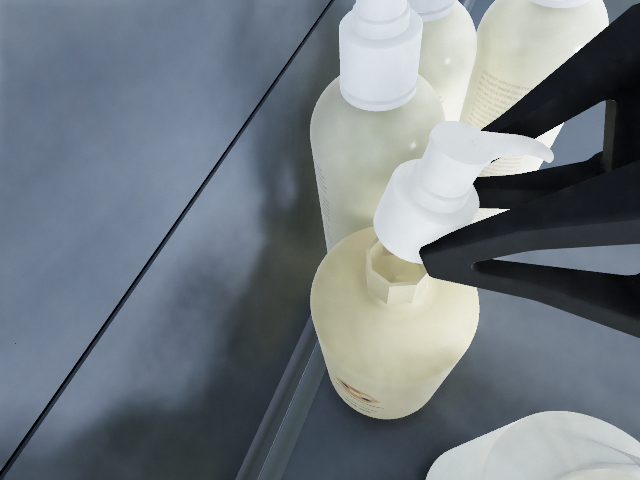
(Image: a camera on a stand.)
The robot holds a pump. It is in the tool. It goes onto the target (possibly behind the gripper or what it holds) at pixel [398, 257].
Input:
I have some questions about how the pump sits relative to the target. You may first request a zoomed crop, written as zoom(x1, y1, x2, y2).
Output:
zoom(310, 100, 530, 320)
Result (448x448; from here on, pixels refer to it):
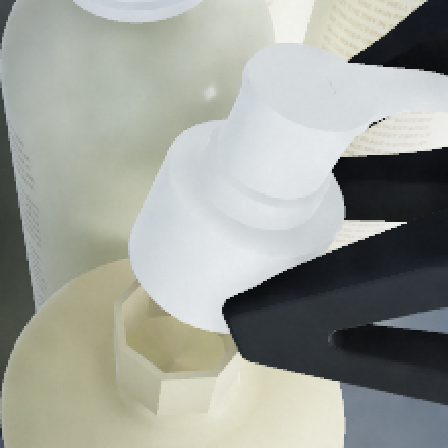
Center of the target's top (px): (180, 320)
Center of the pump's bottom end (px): (211, 261)
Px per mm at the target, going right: 5.8
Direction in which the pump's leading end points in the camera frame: [-0.15, 0.57, 0.81]
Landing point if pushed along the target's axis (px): (207, 281)
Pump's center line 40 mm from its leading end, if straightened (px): (244, 95)
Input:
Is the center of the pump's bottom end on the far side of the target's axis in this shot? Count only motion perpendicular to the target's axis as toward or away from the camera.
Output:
Yes
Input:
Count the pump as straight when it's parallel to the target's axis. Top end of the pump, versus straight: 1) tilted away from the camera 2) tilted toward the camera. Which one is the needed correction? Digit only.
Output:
2
